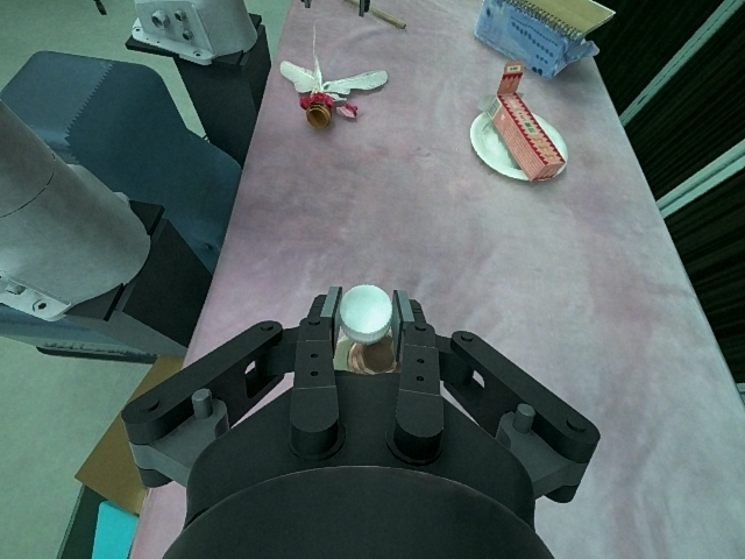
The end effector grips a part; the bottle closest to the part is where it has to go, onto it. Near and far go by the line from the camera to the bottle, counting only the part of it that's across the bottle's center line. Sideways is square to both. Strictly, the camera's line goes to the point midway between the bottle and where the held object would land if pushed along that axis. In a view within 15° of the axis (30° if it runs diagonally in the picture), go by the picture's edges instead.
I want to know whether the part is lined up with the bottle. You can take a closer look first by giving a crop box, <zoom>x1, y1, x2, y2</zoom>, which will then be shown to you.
<zoom>280, 250, 430, 400</zoom>
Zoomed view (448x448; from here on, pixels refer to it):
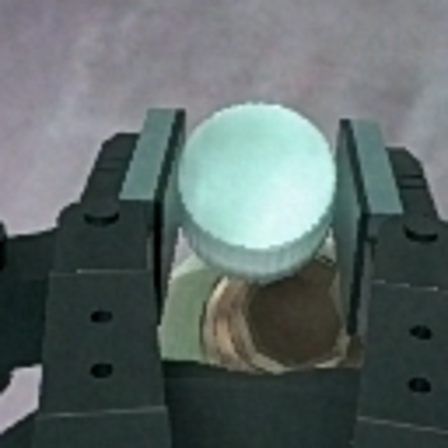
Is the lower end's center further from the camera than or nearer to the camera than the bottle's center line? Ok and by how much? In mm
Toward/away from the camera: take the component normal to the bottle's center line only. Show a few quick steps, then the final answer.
Lower end at (255, 208), bottle at (300, 309)
Gap along the axis ≈ 15.6 mm
Pushed straight on, it lands at (249, 232)
Its miss has a component of 52.2 px further from the camera
Scale that way ≈ 4.94 px/mm
Offset = 52.2 / 4.94 = 10.6 mm
=> Further, 10.6 mm
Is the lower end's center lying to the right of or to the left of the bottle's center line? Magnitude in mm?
Left, 15.0 mm
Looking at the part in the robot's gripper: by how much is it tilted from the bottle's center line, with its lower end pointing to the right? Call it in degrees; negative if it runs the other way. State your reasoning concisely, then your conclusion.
Lower end at (255, 208)
10 mm back along its center line: (256, 186)
If it were straight, that would be at (260, 190)
The difference has a component of 5.3 px to the left
At about 5.64 px/mm, that's 5.3 / 5.64 = 0.9 mm
Its upper end leans asin(0.9 / 10) = 5° that way, so its lower end points to the right
=> 5
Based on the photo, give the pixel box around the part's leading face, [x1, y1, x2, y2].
[178, 138, 332, 283]
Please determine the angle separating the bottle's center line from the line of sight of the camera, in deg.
14°
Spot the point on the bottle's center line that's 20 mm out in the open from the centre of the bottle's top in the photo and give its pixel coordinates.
(314, 285)
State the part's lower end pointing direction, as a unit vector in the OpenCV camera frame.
[-0.03, 0.49, 0.87]
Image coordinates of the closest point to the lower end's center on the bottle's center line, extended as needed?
(311, 291)
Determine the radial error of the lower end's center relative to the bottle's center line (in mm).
18.3 mm
